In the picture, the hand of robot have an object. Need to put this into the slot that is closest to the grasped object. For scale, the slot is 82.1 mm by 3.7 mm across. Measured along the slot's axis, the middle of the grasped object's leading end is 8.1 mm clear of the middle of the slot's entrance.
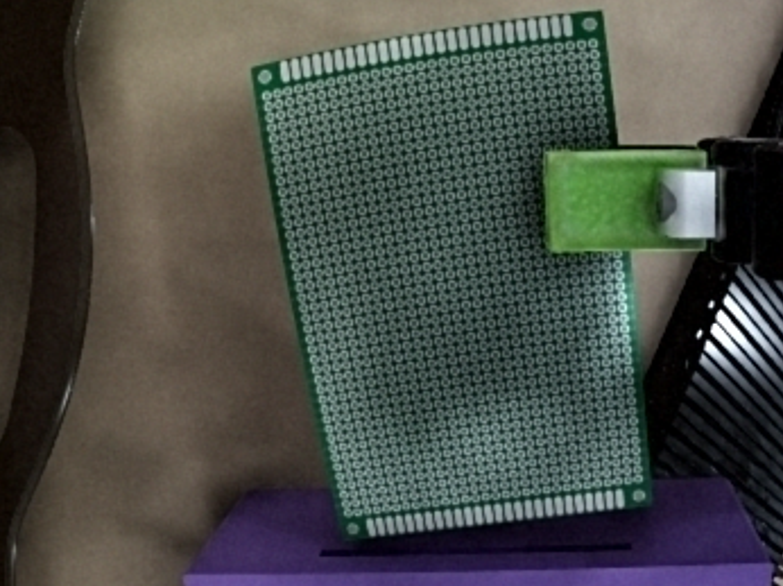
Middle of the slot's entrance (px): (473, 550)
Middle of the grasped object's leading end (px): (495, 522)
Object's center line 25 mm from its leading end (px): (480, 430)
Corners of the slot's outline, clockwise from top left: (321, 550), (631, 543), (632, 550), (318, 556)
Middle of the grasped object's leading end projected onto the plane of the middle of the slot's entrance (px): (497, 550)
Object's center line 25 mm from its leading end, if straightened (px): (490, 429)

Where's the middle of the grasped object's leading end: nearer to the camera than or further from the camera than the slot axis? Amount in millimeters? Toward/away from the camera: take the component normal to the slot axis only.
0.7 mm nearer

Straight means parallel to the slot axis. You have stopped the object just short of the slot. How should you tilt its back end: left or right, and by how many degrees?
Right, 5.7°

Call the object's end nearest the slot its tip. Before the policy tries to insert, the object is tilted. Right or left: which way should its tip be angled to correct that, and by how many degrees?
Left, 5.7 degrees
